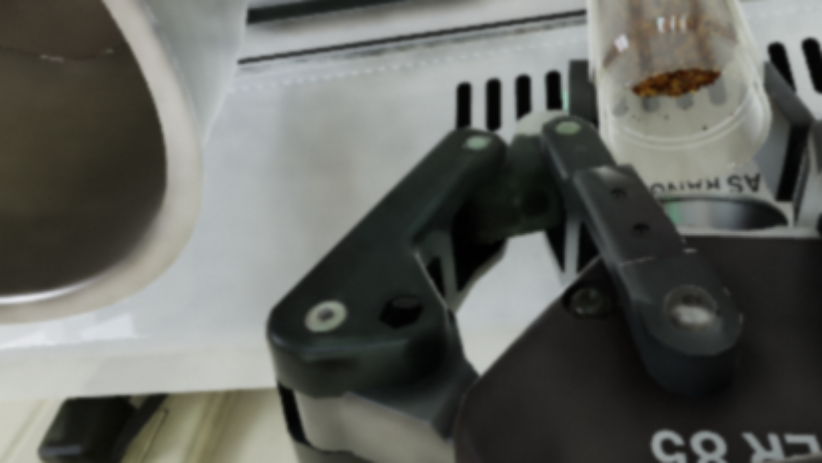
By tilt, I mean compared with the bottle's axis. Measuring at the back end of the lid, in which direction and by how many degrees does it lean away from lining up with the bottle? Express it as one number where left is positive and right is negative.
+3°
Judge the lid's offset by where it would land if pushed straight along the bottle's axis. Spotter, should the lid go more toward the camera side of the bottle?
Yes
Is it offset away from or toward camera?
Away
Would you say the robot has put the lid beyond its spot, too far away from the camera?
Yes
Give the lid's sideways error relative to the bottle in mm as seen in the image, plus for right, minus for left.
-4.4 mm
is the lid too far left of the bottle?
yes
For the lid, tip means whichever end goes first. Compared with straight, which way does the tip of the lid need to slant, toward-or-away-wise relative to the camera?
Away from the camera
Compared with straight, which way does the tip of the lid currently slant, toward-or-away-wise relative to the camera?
Toward the camera
